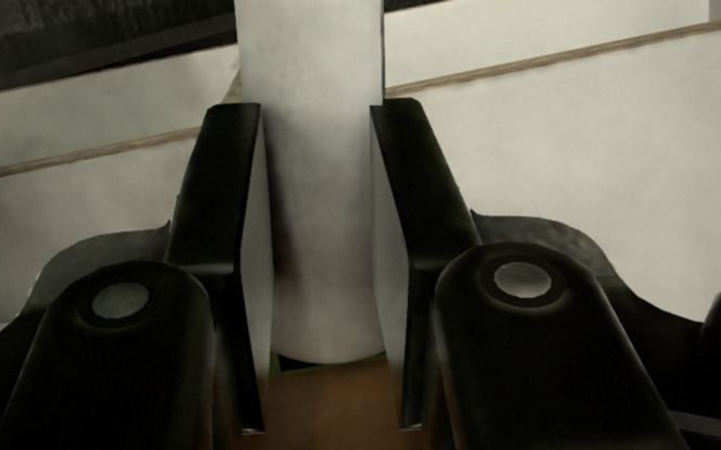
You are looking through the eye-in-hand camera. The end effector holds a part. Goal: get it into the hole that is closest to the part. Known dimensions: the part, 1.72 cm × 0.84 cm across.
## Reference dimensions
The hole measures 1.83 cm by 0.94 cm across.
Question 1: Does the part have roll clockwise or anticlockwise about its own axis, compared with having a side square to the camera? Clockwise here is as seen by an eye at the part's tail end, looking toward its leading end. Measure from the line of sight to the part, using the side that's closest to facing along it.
clockwise
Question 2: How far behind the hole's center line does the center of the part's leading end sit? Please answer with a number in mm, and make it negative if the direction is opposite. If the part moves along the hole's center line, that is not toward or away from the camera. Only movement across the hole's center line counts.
-7.2
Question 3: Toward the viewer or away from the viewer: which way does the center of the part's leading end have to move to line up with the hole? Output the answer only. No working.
away
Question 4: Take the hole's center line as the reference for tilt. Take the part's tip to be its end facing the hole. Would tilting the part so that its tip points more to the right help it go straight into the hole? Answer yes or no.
yes
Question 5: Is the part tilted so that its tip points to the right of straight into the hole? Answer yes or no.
no
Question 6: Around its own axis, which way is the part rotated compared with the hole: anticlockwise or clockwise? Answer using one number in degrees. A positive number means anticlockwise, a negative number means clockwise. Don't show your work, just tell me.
-10
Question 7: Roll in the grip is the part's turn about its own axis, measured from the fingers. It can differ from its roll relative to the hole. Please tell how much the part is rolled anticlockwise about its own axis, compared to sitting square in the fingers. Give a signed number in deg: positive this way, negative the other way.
-9
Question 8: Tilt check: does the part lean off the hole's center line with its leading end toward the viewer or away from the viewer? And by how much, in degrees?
toward, 1°
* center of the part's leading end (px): (331, 359)
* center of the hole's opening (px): (331, 348)
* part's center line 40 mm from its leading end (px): (317, 81)
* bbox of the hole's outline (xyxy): [273, 324, 392, 373]
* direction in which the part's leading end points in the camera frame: [0.04, 0.93, 0.35]
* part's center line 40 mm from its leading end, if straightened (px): (280, 86)
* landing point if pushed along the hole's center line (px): (333, 371)
